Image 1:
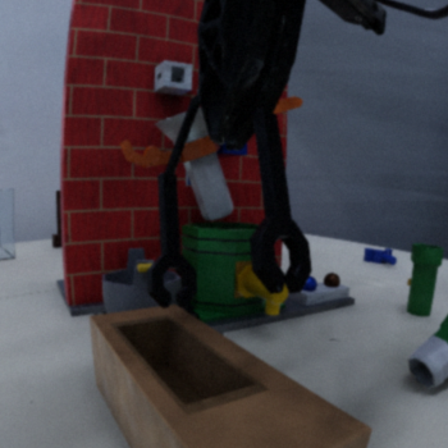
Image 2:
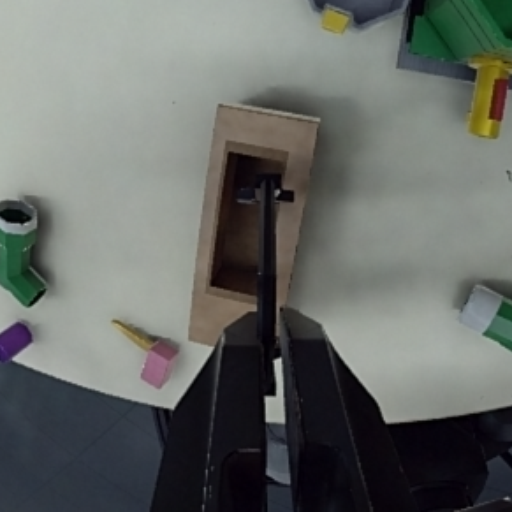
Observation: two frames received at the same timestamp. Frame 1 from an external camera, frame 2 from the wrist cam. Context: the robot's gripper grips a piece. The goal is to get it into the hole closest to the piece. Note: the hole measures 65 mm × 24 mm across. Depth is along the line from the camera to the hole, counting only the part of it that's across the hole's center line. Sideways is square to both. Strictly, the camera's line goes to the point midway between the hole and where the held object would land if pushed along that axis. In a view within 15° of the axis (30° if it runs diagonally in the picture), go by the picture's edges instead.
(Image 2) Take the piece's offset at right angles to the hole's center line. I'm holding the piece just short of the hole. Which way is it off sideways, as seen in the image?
Right.

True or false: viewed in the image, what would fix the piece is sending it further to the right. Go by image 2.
False

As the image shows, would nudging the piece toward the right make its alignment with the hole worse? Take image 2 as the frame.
Yes

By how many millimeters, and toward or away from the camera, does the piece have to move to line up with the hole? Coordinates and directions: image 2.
5.7 mm toward the camera.

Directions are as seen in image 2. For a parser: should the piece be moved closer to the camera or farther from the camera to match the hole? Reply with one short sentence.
It should be moved closer to the camera.

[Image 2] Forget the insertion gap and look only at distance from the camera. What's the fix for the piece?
Move it toward the camera.

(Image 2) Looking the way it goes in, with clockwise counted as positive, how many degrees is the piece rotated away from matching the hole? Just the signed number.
-8.3

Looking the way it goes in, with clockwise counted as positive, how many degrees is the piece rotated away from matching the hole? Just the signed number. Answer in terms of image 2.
-8.3

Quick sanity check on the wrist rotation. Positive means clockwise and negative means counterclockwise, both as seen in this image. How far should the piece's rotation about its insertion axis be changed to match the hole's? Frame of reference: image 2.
8.3°

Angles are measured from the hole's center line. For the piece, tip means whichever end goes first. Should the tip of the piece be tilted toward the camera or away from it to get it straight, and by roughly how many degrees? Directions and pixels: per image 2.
Toward the camera, 20.7°

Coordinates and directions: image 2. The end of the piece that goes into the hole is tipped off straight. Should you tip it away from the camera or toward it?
toward

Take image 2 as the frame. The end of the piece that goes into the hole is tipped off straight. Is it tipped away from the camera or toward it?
away
